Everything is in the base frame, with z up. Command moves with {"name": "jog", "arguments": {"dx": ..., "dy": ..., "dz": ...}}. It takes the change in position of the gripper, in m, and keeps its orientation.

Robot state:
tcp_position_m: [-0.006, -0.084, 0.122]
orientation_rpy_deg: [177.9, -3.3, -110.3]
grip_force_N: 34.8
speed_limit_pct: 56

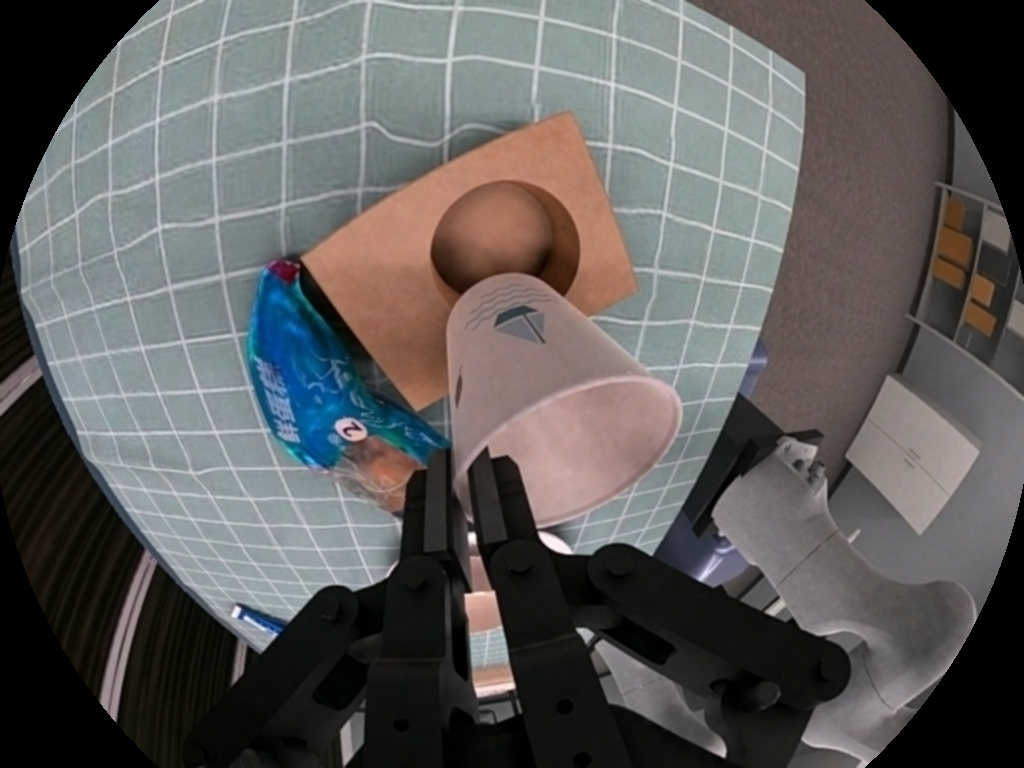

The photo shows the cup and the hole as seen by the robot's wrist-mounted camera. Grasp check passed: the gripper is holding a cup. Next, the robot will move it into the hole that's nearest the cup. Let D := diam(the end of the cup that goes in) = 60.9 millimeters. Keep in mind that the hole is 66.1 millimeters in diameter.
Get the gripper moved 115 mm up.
{"name": "jog", "arguments": {"dx": 0.000, "dy": 0.000, "dz": 0.115}}
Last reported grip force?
34.8 N
